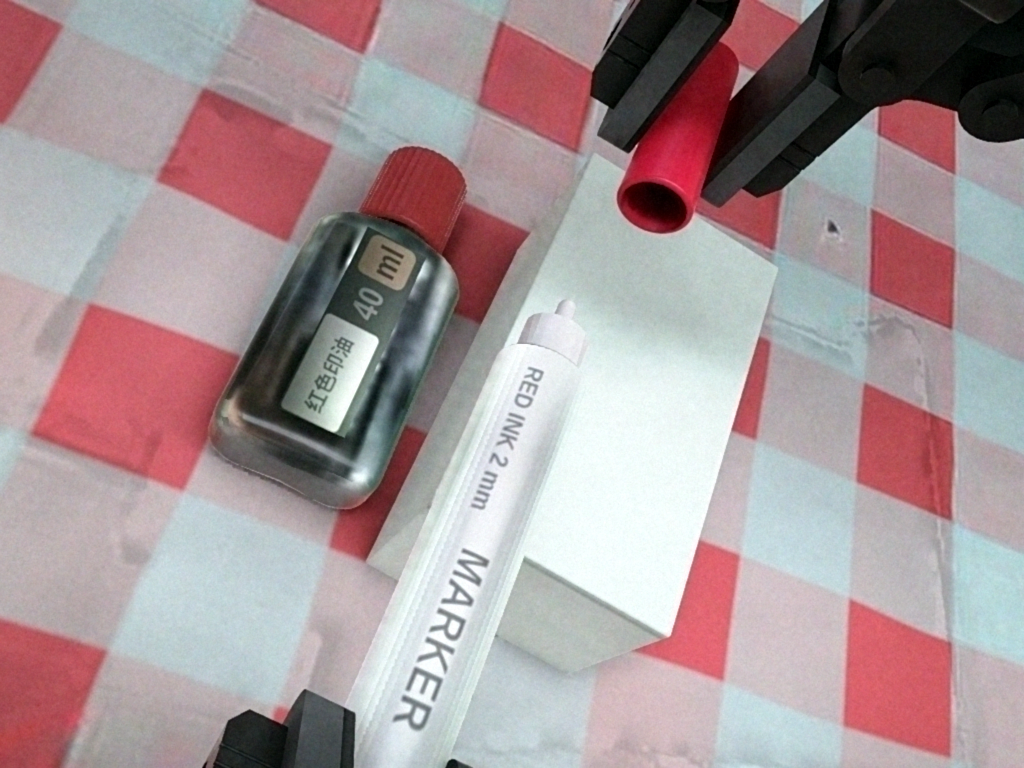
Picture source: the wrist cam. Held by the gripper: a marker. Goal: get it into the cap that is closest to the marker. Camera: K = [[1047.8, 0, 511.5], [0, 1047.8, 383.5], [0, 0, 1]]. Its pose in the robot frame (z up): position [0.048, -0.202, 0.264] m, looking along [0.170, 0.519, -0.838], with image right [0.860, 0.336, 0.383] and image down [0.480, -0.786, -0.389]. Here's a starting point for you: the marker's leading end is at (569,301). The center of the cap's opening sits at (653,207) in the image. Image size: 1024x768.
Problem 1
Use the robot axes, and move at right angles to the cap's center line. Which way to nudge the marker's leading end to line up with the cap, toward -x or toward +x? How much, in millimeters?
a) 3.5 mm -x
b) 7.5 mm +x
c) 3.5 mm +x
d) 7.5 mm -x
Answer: b

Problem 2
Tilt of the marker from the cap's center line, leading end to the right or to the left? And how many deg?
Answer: 0.3 deg left
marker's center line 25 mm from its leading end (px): (518,427)
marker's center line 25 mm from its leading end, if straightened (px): (518,426)

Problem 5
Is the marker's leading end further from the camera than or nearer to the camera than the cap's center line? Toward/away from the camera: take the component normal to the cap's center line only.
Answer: nearer

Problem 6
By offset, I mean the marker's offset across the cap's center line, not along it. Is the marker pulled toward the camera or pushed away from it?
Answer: pulled

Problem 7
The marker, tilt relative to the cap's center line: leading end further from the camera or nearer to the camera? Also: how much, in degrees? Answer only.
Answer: 0.7 deg nearer

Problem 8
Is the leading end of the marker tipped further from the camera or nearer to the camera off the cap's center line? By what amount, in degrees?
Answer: 0.7 deg nearer
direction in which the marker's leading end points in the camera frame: [0.33, -0.79, 0.51]
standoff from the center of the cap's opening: 27.1 mm
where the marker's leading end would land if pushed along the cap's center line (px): (617,185)

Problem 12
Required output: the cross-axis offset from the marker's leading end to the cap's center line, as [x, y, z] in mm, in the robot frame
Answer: [7.5, 0.0, 0.0]

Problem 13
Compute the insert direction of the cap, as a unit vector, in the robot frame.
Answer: [0.00, 1.00, 0.00]
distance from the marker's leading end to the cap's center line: 7.5 mm
